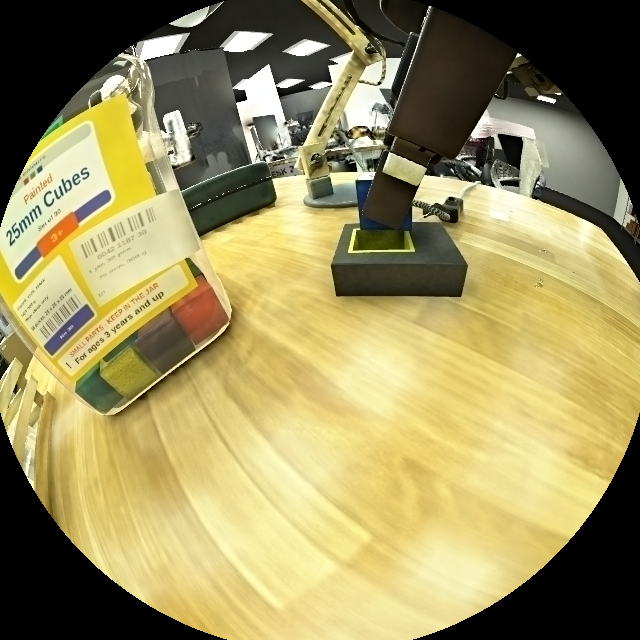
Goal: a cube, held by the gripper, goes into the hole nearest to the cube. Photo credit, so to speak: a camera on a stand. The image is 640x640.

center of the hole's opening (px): (380, 238)
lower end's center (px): (386, 221)
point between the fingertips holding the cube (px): (382, 211)
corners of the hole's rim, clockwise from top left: (356, 229), (404, 228), (410, 249), (352, 250)
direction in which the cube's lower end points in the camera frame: [0.17, 0.71, 0.68]
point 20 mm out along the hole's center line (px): (378, 206)
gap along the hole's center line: 8 mm
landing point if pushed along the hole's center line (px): (387, 233)
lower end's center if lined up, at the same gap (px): (380, 225)
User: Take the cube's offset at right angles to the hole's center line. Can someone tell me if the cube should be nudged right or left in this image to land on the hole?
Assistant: It should be nudged left.
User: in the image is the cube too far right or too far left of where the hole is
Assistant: too far right
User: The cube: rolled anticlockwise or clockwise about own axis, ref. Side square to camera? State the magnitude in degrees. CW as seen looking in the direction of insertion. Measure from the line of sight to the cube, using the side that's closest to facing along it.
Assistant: clockwise, 2°
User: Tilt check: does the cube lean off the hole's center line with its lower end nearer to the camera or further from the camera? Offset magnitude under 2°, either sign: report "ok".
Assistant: ok
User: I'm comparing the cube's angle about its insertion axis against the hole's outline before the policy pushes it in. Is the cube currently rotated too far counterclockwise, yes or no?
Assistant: No.
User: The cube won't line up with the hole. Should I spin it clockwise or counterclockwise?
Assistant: Spin it 4° counterclockwise.
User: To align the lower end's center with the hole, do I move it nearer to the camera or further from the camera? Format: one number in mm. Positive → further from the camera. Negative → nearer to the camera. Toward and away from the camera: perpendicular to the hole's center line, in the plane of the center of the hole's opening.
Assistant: -8
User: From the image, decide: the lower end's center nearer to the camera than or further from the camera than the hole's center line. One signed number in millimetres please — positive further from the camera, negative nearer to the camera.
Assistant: 8
